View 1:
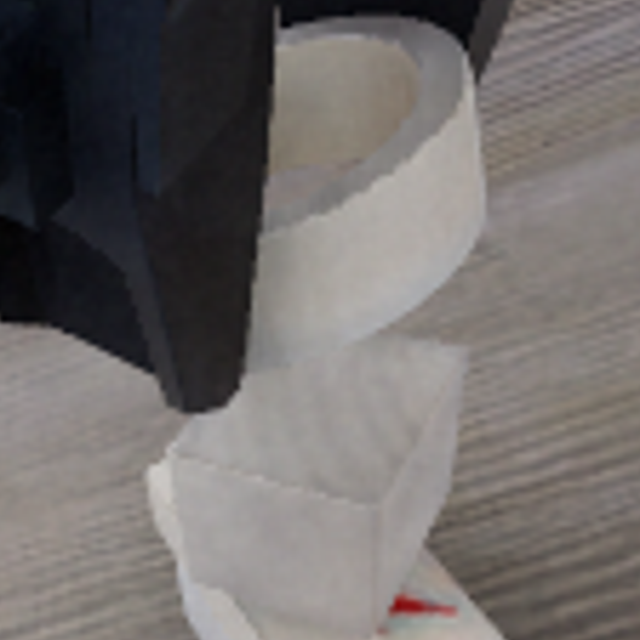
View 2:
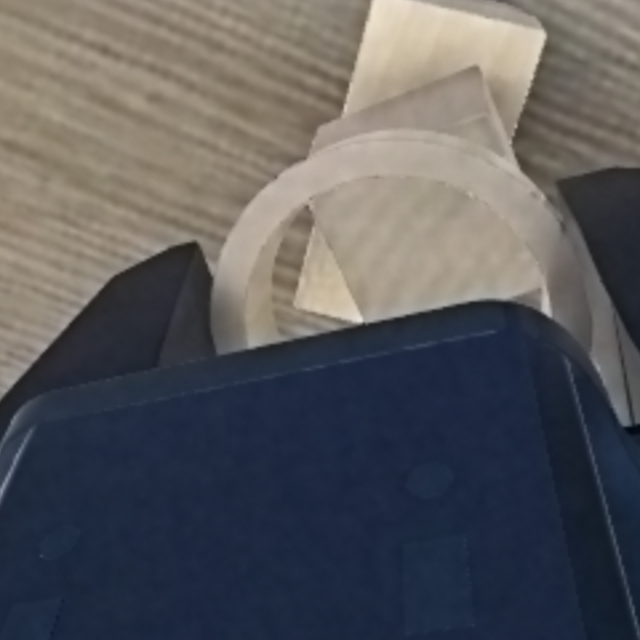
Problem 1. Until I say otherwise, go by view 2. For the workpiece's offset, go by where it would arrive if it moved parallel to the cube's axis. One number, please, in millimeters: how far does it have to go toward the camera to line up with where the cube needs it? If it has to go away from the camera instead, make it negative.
-1.7 mm
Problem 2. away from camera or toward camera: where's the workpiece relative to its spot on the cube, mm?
toward camera, 1.7 mm
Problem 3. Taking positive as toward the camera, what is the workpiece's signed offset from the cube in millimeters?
+1.7 mm
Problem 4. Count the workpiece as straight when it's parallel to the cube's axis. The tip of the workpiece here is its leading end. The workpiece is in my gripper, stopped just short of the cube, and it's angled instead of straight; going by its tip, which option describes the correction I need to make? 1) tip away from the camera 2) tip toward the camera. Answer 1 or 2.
2
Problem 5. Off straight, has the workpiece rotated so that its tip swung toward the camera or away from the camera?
Away from the camera
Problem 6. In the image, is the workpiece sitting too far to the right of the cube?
No
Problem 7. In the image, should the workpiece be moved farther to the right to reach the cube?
Yes
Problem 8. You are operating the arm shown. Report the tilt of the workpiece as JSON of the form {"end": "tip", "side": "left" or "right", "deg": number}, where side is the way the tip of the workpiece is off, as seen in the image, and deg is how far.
{"end": "tip", "side": "right", "deg": 3}
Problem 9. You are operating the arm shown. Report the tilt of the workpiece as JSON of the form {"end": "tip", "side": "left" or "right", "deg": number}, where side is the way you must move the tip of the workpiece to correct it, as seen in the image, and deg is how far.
{"end": "tip", "side": "left", "deg": 3}
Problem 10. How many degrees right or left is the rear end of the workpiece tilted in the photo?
3° left.
